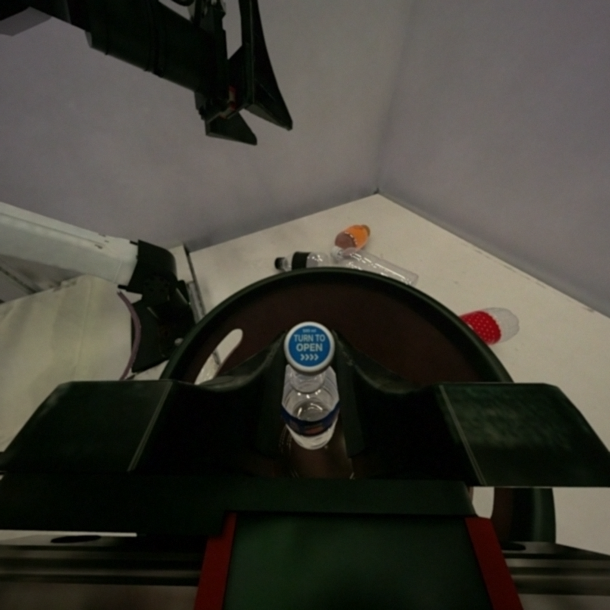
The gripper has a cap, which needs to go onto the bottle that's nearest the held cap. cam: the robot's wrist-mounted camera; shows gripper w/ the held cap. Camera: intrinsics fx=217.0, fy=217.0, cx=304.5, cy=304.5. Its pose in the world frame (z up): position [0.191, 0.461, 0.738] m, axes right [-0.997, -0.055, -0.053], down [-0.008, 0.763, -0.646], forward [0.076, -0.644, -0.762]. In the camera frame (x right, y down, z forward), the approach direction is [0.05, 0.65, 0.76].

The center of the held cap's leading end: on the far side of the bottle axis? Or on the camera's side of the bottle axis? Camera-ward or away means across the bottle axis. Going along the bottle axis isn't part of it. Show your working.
Bottom at (309, 351), bottle at (305, 366)
Gap along the axis ≈ 30.1 mm
Pushed straight on, it lands at (311, 370)
Its miss has a component of 5.2 px towards the camera
Scale that way ≈ 1.25 px/mm
Offset = 5.2 / 1.25 = 4.2 mm
So: Camera's side
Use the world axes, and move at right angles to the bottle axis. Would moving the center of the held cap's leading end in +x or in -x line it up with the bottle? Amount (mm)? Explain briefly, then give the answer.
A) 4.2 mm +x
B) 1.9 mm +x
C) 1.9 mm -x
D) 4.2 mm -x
Move right ≈ -3.7 mm, along [-0.99, -0.13, 0.00]
Move away from the camera ≈ 4.2 mm, along [0.13, -0.99, 0.00]
x: -3.7 × -0.99 + 4.2 × 0.13 = 4.2 mm
So: A
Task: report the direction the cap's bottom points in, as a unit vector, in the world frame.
[0.02, -0.25, -0.97]
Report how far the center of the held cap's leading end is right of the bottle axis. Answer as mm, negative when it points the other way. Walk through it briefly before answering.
Bottom at (309, 351), bottle at (305, 366)
Gap along the axis ≈ 30.1 mm
Pushed straight on, it lands at (311, 370)
Its miss has a component of 4.9 px right
Scale that way ≈ 1.32 px/mm
Offset = 4.9 / 1.32 = 3.7 mm
So: 3.7
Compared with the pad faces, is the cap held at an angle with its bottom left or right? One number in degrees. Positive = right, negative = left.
0
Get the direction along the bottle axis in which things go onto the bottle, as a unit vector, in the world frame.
[0.00, 0.00, -1.00]
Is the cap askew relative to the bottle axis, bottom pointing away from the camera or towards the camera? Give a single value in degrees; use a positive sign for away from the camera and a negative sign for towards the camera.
14
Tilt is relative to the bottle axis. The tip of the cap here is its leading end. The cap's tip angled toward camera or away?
away
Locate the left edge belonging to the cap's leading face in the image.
(286, 353)
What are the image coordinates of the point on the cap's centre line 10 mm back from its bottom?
(309, 347)
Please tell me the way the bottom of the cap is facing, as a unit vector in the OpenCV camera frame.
[0.05, 0.44, 0.90]
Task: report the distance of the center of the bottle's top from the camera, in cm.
17.3 cm
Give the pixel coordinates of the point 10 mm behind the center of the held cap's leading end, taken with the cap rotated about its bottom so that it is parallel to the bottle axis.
(309, 343)
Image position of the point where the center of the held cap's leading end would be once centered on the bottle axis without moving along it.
(303, 346)
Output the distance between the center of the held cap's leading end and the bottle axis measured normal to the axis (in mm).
5.6 mm
